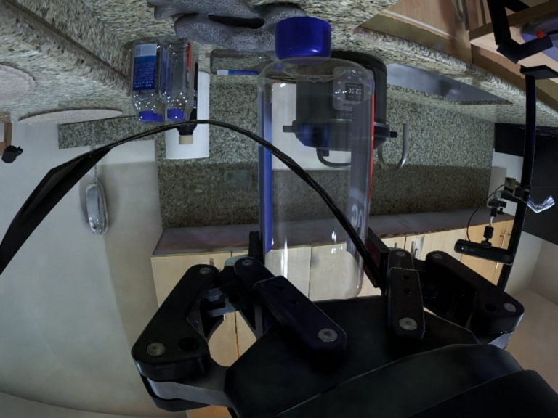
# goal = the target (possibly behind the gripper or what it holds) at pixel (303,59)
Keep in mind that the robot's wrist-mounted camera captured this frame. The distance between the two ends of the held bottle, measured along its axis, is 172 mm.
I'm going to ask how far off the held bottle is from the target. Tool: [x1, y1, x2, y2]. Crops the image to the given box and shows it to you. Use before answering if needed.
[220, 0, 440, 220]
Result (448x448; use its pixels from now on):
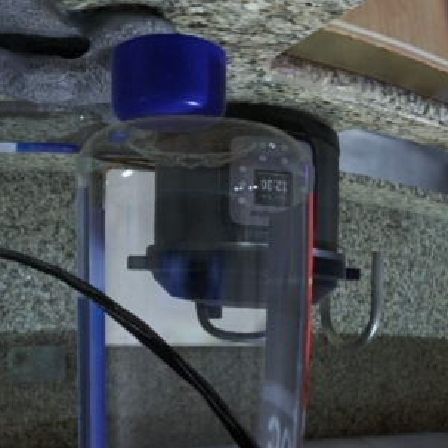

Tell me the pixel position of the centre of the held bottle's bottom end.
(191, 137)

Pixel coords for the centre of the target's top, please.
(168, 121)

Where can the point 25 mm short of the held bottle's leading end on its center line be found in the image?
(192, 224)

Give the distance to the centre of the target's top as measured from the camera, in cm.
15.9 cm

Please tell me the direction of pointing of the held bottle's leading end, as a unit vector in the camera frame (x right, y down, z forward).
[0.00, -0.97, -0.25]

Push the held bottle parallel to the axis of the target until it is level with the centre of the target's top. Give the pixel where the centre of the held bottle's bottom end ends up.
(191, 127)

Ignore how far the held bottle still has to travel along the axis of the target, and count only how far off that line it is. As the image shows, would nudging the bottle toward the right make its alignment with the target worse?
Yes

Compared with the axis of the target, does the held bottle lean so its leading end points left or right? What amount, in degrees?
left, 1 deg

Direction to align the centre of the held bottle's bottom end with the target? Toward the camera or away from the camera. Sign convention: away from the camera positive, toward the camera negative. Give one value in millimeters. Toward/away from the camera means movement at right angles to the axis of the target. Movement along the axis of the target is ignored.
-5.5

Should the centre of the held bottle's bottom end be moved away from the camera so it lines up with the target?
no

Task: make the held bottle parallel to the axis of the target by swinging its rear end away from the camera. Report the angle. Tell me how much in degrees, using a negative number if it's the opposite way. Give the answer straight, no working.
0
